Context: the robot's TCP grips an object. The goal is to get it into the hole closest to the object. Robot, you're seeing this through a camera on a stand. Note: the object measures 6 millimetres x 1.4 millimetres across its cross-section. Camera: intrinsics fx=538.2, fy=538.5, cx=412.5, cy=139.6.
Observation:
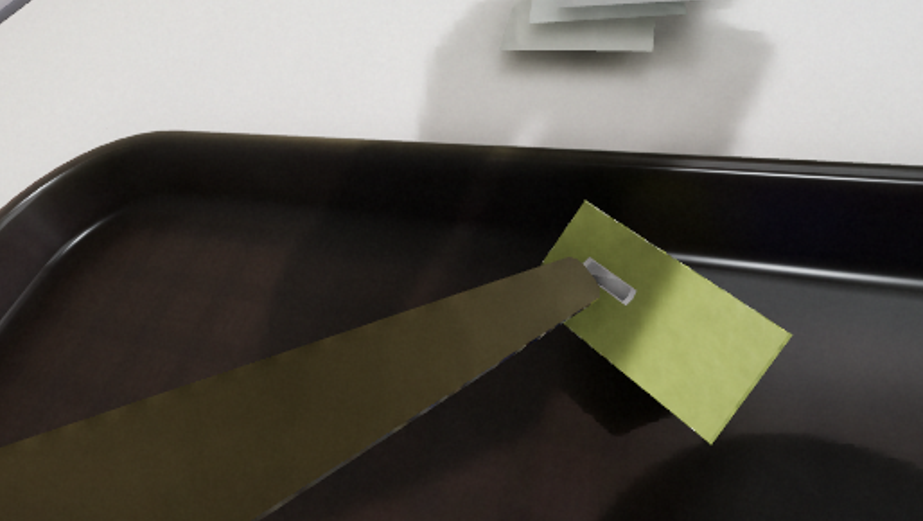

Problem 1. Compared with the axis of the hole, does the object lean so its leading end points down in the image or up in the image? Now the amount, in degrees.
Up, 10 deg
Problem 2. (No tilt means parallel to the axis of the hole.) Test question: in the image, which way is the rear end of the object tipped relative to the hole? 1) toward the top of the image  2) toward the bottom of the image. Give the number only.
2
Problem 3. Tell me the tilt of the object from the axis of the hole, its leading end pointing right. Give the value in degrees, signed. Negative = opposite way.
4
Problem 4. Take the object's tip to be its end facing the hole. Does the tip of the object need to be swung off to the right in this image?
No.
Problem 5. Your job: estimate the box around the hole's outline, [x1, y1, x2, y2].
[582, 259, 632, 302]
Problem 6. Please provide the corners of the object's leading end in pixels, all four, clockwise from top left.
[569, 262], [578, 256], [604, 290], [595, 297]
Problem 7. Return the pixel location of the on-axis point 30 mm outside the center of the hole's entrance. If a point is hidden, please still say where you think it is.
[545, 268]
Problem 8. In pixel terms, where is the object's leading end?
[586, 276]
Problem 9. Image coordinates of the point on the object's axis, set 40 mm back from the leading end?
[409, 361]
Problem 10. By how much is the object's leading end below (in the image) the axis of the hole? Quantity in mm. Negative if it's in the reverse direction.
0
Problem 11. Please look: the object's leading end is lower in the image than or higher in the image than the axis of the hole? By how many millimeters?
0 mm
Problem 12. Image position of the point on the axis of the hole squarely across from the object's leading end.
[587, 276]
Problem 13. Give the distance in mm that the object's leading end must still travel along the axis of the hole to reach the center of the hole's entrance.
Hard to tell when looking along the axis: about 7 to 18 mm. A side view would settle it.
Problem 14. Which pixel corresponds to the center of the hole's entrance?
[607, 280]
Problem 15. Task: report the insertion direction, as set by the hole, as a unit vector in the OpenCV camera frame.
[0.50, 0.25, 0.83]
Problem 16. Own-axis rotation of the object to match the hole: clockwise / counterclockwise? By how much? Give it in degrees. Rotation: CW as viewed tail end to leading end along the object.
Counterclockwise, 19 deg
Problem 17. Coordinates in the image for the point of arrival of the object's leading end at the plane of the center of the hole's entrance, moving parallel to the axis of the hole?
[606, 280]
